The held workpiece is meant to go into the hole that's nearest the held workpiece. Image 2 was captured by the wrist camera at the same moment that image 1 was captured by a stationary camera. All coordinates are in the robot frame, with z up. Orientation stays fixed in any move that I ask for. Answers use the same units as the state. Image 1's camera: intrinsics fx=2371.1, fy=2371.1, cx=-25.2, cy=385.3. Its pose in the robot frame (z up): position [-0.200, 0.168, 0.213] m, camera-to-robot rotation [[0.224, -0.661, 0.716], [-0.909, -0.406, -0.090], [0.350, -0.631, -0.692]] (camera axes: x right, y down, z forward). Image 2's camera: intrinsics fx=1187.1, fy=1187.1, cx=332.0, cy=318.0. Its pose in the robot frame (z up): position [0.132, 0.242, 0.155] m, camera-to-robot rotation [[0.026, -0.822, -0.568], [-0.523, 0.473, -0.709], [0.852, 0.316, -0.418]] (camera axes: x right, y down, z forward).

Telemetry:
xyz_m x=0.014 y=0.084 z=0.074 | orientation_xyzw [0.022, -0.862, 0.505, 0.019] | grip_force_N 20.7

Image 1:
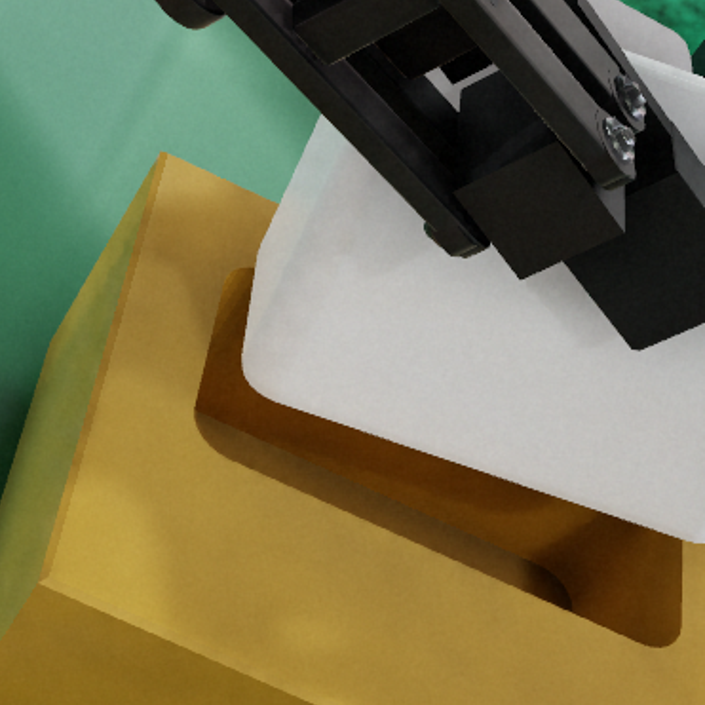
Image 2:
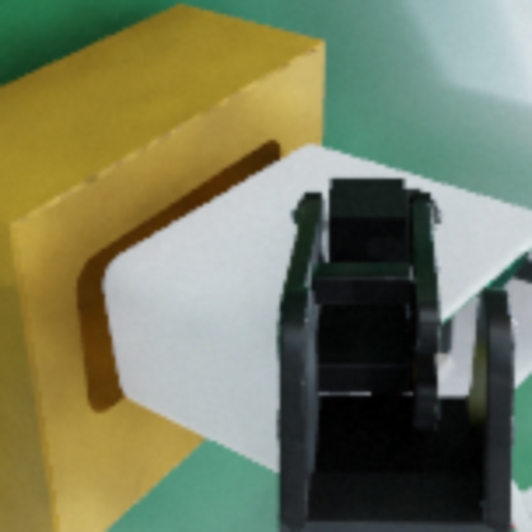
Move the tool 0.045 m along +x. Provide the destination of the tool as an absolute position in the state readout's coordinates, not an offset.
x=0.059 y=0.084 z=0.074
